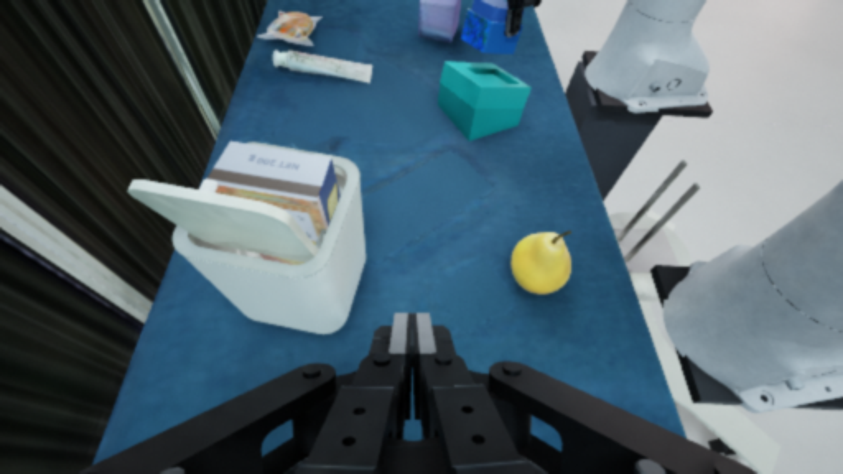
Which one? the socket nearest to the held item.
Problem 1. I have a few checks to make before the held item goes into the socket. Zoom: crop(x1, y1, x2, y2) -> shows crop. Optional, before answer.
crop(420, 0, 590, 170)
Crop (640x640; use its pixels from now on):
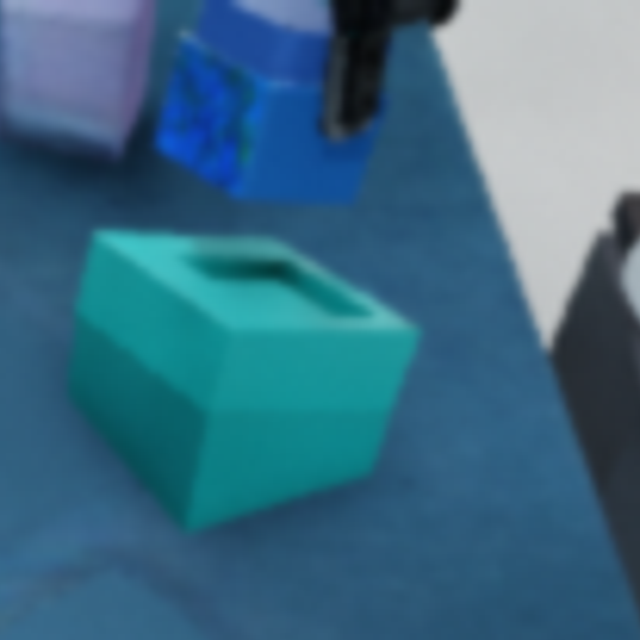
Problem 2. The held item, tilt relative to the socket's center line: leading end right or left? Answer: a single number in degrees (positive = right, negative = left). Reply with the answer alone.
0
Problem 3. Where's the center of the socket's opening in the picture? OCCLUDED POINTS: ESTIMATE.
[275, 285]
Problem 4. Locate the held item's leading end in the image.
[253, 175]
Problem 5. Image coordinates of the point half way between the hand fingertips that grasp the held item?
[290, 101]
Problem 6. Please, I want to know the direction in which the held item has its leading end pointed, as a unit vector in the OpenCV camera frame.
[-0.20, 0.74, 0.64]
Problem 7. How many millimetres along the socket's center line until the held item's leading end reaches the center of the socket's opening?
Unclear from this far: probably 22 to 93 mm. A closer look would settle it.
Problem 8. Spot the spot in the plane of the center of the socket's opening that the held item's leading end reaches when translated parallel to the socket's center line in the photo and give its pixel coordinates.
[228, 261]
